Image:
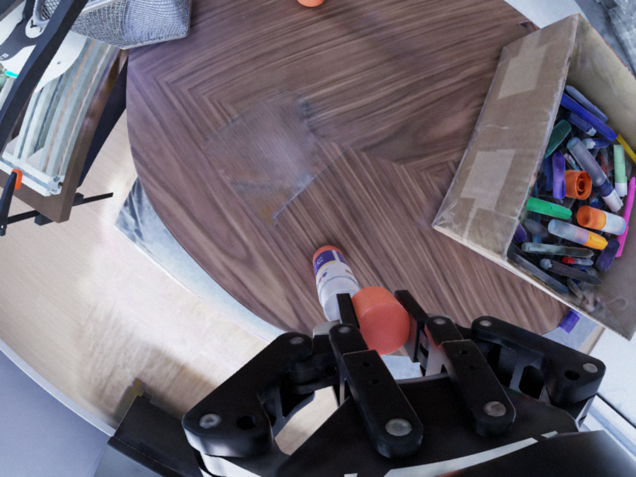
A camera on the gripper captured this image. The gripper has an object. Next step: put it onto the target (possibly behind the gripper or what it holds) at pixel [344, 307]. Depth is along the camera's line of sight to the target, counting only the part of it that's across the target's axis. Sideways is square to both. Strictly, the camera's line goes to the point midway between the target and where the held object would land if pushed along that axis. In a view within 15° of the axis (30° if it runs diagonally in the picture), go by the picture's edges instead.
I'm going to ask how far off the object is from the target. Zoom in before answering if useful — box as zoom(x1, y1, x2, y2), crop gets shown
zoom(290, 230, 420, 360)
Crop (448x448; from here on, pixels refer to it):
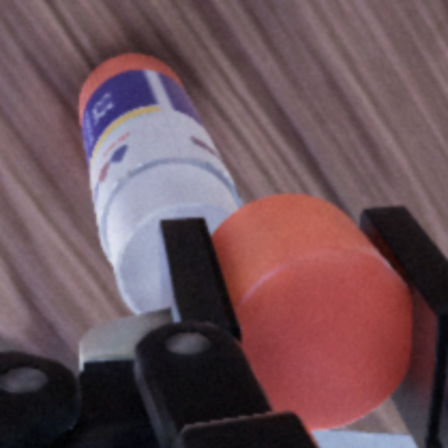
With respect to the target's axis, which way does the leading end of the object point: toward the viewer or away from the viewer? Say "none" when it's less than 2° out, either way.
Away
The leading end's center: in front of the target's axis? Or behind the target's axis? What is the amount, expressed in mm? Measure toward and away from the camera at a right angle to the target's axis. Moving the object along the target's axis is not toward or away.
1.1 mm in front
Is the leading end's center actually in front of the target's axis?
Yes
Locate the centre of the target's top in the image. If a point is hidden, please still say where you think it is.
[187, 268]
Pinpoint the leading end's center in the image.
[283, 278]
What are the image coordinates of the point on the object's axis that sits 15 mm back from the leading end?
[306, 315]
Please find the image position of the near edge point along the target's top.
[160, 207]
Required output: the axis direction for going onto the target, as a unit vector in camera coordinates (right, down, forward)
[-0.06, -0.21, 0.97]
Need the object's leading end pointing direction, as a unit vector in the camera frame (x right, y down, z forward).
[-0.05, -0.14, 0.99]
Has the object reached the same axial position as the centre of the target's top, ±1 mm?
No
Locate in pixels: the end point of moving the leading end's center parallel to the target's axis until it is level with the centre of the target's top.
[259, 231]
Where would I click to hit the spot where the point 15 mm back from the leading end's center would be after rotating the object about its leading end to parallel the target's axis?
[306, 322]
